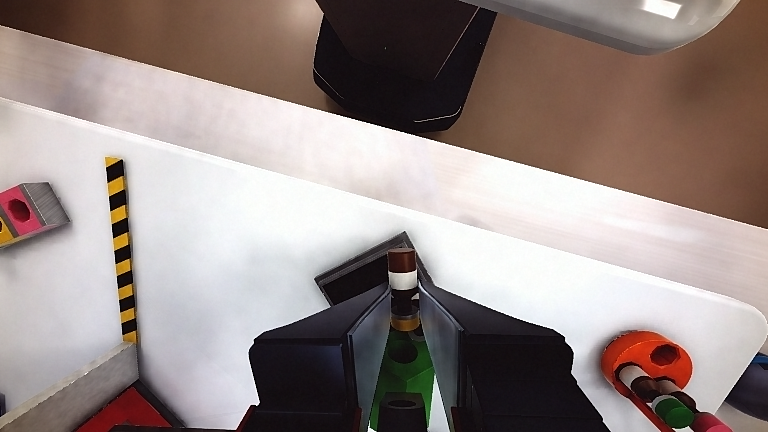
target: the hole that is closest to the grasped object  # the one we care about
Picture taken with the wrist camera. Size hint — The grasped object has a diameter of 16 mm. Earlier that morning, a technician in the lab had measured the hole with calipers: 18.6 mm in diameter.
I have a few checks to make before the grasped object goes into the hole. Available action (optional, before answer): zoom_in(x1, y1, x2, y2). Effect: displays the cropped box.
zoom_in(330, 200, 520, 390)
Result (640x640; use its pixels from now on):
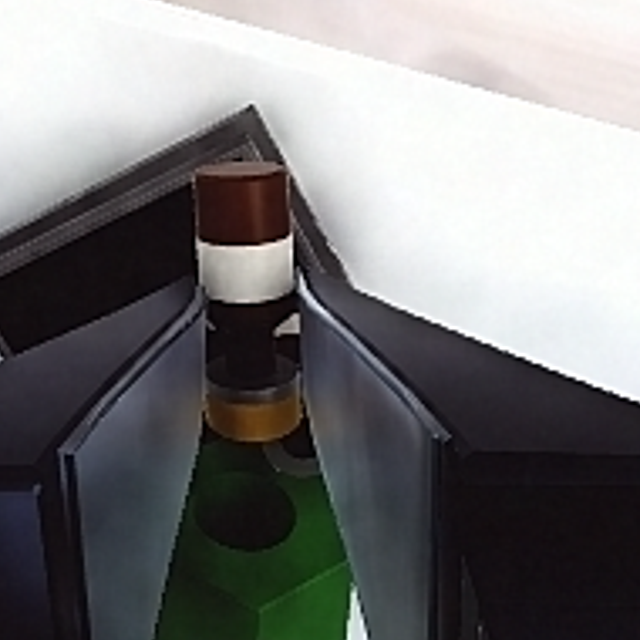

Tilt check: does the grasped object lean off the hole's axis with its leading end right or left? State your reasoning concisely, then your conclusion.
Leading end at (253, 418)
30 mm back along its center line: (244, 242)
If it were straight, that would be at (267, 253)
The difference has a component of 24.4 px left
At about 6.09 px/mm, that's 24.4 / 6.09 = 4.0 mm
Its rear end leans asin(4.0 / 30) = 8° that way, so its leading end points right
=> right

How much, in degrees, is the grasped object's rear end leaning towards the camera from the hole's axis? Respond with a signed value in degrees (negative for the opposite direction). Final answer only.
-9

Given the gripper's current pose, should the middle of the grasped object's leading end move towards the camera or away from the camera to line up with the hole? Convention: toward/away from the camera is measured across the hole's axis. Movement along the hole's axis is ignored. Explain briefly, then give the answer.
Leading end at (253, 418), hole at (243, 508)
Gap along the axis ≈ 21.2 mm
Pushed straight in, it lands at (245, 526)
Its miss has a component of 17.3 px towards the camera
Scale that way ≈ 4.28 px/mm
Offset = 17.3 / 4.28 = 4.0 mm
=> away

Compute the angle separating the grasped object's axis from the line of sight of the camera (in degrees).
64 deg

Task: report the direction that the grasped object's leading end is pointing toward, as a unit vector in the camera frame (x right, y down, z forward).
[0.06, 1.00, 0.02]

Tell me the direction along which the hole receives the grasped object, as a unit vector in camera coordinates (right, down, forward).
[-0.06, 0.98, 0.19]
